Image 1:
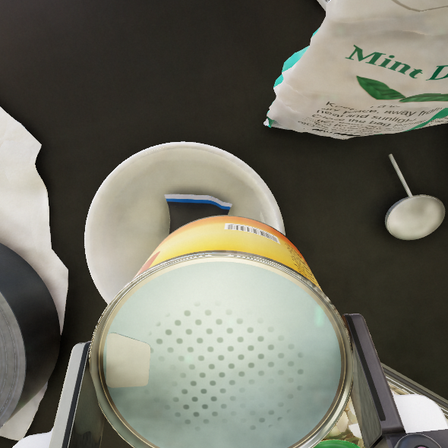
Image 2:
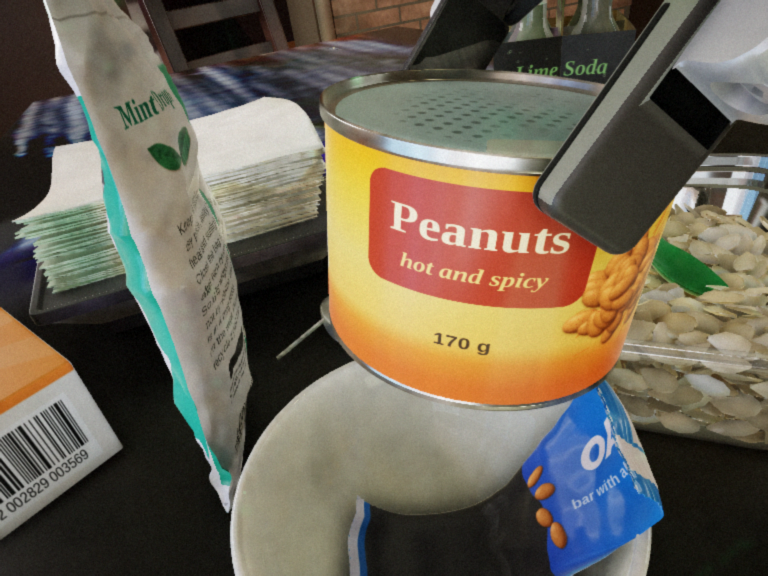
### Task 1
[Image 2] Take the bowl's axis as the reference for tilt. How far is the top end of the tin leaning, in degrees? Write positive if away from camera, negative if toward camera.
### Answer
+2°
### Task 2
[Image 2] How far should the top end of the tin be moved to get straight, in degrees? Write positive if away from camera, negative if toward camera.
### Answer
-2°
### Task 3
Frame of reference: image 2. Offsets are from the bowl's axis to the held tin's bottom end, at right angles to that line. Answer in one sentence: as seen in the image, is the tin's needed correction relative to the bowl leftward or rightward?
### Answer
Its needed correction is leftward.
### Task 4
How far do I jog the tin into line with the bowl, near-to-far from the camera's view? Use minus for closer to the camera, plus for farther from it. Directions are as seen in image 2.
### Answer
-30 mm
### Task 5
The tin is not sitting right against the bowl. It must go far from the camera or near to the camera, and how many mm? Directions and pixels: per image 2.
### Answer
Near to the camera, by 30 mm.
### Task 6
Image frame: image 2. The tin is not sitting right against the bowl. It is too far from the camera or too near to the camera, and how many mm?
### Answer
Too far from the camera, by 30 mm.
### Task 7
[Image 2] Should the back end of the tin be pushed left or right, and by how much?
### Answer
Left, 10°
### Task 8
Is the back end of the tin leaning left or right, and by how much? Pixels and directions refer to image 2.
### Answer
Right, 10°
